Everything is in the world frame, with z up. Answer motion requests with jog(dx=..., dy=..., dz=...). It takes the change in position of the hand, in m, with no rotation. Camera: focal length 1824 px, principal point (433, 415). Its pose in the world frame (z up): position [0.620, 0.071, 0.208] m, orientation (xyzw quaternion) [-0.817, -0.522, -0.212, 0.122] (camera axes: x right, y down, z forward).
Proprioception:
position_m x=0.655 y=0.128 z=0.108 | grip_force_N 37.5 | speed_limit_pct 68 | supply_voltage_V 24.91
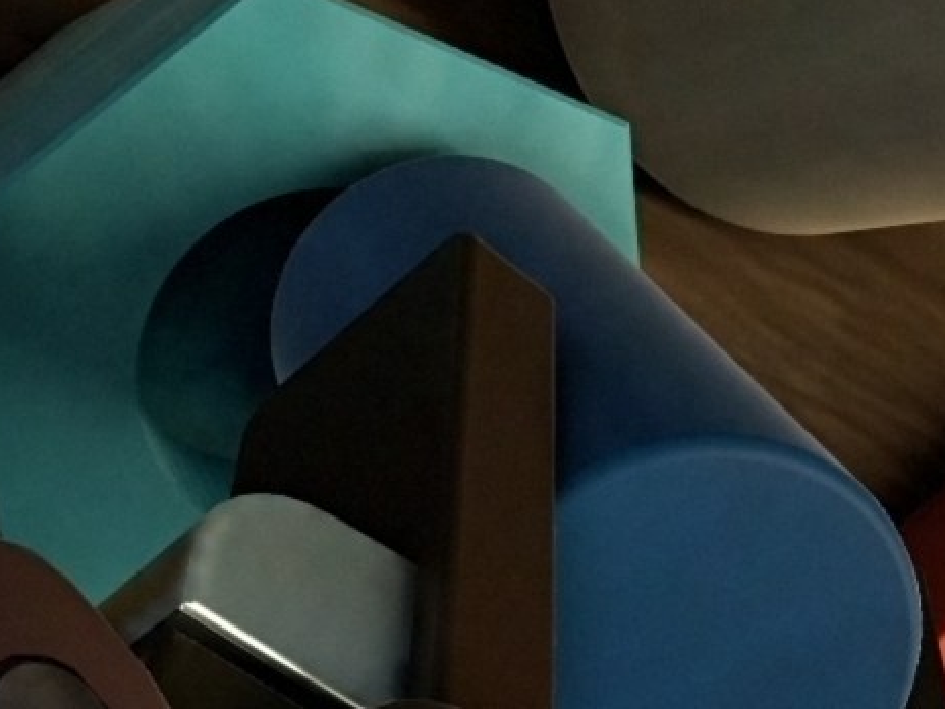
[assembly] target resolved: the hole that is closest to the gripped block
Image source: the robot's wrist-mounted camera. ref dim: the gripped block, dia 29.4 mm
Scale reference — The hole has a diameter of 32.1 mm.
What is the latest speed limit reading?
68%

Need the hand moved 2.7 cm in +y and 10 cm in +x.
jog(dx=0.100, dy=0.027, dz=0.000)
